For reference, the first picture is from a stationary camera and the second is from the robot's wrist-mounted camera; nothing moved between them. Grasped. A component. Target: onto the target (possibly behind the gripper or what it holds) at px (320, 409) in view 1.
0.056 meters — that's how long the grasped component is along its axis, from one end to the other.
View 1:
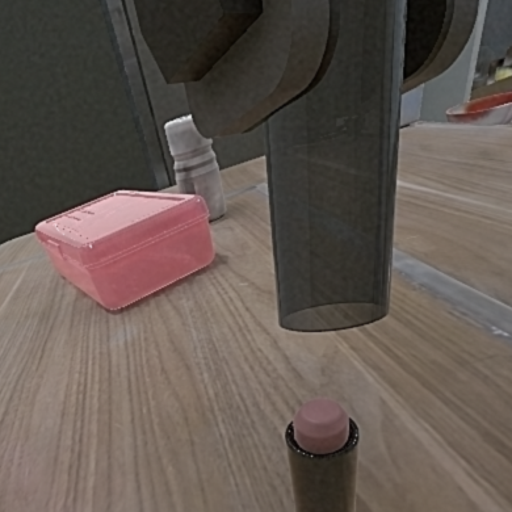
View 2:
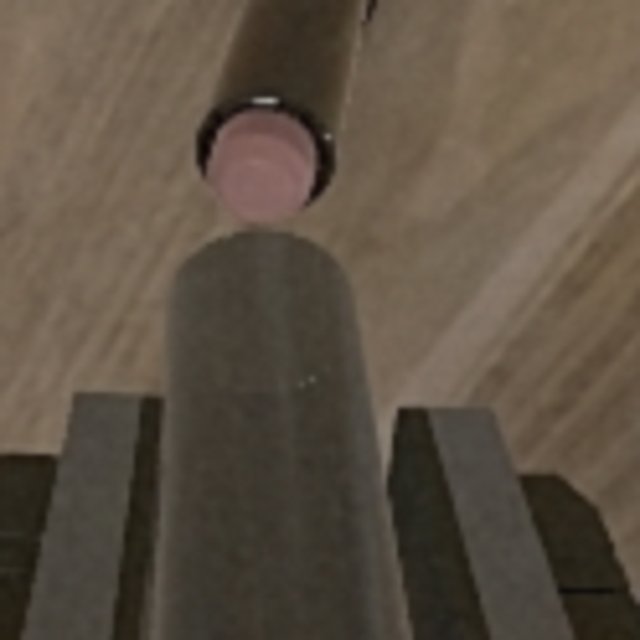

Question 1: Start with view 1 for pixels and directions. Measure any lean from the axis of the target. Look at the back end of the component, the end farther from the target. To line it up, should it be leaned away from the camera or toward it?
Toward it
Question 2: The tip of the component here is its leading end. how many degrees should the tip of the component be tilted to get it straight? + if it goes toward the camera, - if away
-14°
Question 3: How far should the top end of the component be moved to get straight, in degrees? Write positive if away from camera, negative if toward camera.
-14°
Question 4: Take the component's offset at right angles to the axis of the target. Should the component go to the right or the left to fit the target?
It should go to the left.
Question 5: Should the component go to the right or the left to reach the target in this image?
The left
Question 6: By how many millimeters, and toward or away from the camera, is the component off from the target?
2.4 mm away from the camera.
